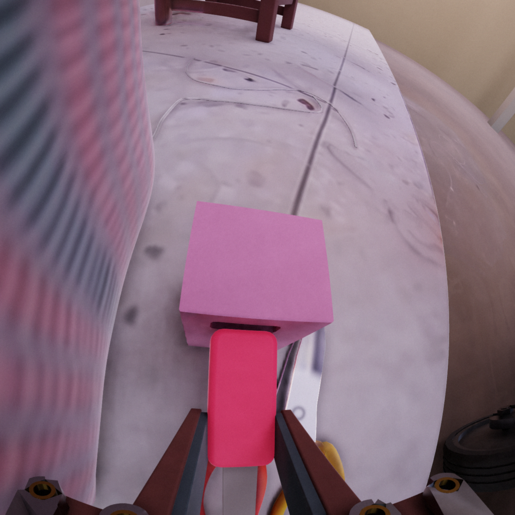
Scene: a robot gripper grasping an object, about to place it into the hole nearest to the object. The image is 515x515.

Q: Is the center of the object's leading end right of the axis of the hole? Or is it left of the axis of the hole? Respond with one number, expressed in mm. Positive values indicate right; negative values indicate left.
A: 0
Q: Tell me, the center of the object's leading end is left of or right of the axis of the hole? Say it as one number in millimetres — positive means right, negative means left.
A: 0
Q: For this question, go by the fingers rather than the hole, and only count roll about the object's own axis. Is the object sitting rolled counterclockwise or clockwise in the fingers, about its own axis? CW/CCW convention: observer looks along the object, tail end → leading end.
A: Clockwise
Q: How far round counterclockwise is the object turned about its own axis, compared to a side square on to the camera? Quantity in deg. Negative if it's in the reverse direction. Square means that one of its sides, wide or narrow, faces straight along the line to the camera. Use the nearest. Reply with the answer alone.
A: -11
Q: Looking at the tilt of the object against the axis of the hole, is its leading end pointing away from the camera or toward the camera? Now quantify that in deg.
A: Toward, 6 deg
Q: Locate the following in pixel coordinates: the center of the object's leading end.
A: (243, 330)
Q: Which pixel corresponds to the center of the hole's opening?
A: (244, 327)
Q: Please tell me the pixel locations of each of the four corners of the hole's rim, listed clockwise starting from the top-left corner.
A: (211, 321), (282, 326), (274, 333), (209, 328)
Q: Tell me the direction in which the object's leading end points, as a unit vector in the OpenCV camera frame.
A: [0.02, -0.92, 0.38]
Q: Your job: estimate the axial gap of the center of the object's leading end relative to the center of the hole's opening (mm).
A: 2 mm
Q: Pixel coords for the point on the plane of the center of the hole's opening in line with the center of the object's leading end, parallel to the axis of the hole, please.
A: (244, 326)
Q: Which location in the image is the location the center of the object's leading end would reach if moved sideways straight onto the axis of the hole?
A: (244, 331)
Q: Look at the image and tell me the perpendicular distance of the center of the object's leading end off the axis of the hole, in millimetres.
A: 2 mm
